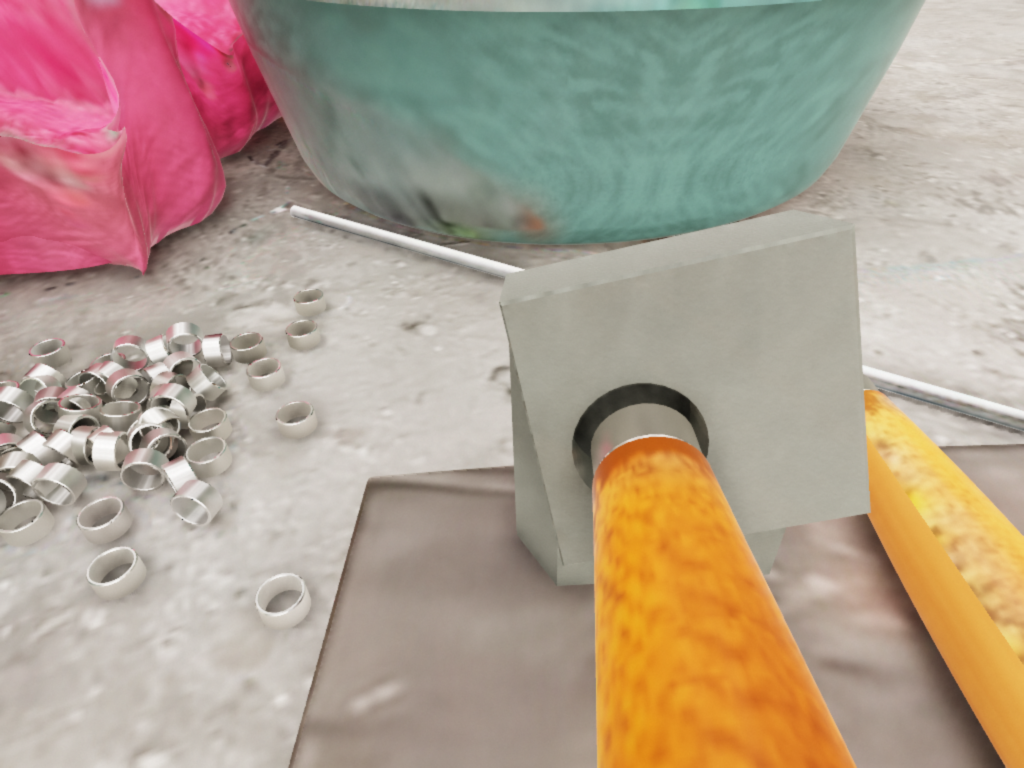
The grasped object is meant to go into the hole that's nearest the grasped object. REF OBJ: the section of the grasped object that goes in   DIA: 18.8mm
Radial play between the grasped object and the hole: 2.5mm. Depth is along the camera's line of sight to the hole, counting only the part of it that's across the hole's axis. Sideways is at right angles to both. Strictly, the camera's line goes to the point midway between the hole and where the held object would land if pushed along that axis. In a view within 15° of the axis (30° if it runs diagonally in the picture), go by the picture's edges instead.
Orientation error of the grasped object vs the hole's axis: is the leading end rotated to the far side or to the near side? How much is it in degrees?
10.9 deg to the near side

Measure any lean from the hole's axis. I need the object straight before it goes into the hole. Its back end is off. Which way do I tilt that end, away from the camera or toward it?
Toward the camera.

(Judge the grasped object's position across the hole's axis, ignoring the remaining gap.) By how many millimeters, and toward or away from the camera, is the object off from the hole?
2.5 mm toward the camera.

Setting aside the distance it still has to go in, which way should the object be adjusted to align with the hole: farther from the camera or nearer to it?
Farther
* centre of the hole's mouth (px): (640, 446)
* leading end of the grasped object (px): (641, 441)
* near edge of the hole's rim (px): (619, 387)
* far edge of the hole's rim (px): (659, 503)
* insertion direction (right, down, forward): [0.04, -0.34, 0.94]
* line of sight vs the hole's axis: 26.7 deg
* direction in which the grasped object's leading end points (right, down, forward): [0.03, -0.52, 0.85]
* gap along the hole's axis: 3.1 mm
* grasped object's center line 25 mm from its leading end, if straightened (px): (669, 519)
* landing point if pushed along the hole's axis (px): (639, 433)
